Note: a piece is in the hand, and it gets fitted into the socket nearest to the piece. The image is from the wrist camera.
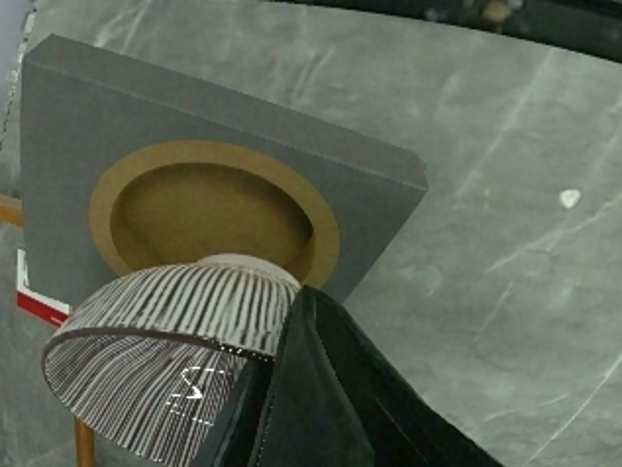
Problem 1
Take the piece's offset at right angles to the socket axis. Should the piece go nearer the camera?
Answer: Yes
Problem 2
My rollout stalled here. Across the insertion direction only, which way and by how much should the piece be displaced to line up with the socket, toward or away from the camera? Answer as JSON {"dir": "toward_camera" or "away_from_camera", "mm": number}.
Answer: {"dir": "toward_camera", "mm": 22.6}
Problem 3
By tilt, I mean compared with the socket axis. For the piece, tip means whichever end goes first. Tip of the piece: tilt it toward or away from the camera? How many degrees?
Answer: Toward, 2°
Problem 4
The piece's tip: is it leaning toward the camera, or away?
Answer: away
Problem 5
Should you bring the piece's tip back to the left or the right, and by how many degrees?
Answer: The left, 6°
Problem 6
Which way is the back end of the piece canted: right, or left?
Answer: It's canted left.
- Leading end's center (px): (243, 296)
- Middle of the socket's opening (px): (210, 247)
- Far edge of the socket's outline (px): (204, 306)
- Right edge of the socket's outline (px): (313, 263)
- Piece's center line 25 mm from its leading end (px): (230, 348)
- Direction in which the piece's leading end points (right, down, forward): [0.16, -0.53, 0.83]
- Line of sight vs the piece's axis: 52°
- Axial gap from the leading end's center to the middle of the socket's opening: 2.9 mm
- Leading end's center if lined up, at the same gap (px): (209, 253)
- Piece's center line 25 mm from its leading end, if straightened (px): (237, 351)
